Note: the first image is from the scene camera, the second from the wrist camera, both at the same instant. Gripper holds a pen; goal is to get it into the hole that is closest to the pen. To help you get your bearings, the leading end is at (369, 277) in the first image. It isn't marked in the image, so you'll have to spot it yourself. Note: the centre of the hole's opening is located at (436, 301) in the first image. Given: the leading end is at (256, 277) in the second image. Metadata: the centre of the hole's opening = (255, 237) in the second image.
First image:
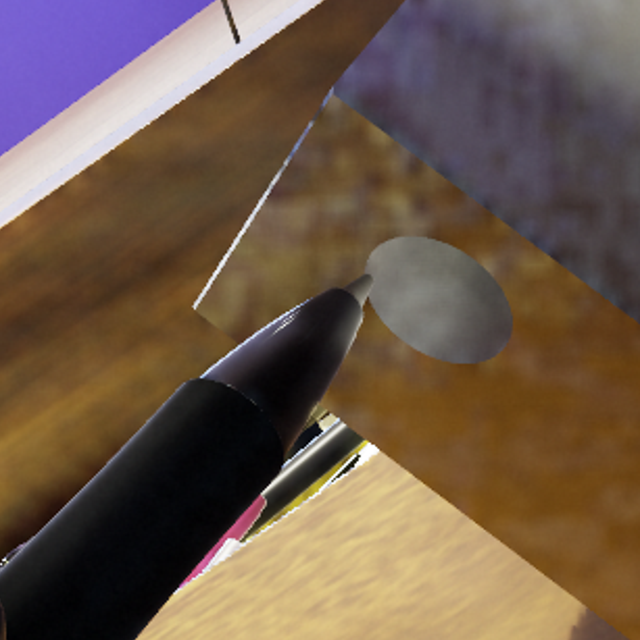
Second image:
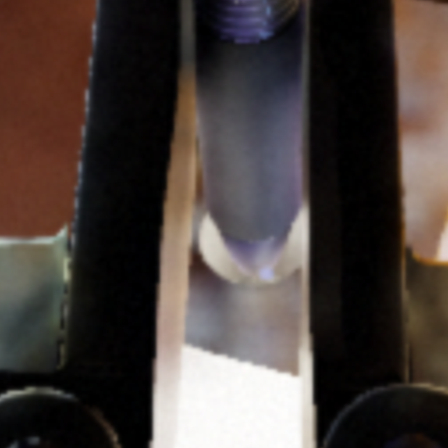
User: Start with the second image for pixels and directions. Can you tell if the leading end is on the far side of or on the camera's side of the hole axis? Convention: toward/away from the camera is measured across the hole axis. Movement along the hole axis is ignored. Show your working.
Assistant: The second image: leading end at (256, 277), hole at (255, 237)
The first image: leading end at (369, 277), hole at (436, 301)
Let g be the gap along the axis, d the offset away from the second image's camera, and s the offset to the right in the second image
s ≈ 0.0 mm
In the second image it looks -5.2 mm out along the axis: 0.51 g + 0.86 d = -5.2
In the first image it looks 1.6 mm out along the axis: 0.76 g - 0.18 d + 0.62 s = 1.6
Solving: g = 0.6 mm, d = -6.4 mm
Final answer: Camera's side
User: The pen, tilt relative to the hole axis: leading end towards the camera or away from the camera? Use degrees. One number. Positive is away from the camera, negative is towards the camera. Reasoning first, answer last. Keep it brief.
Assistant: If it were straight, the pen would be seen about 29° from end-on
It's seen about 24° from end-on
Its rear end leans 29 - 24 = 5° towards the camera, so its leading end points away from the camera
Final answer: 5
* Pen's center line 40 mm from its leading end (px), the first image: (95, 575)
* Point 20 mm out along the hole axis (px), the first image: (328, 453)
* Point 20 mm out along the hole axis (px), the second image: (252, 151)
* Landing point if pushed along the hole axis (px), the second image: (256, 279)
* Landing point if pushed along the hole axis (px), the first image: (372, 273)
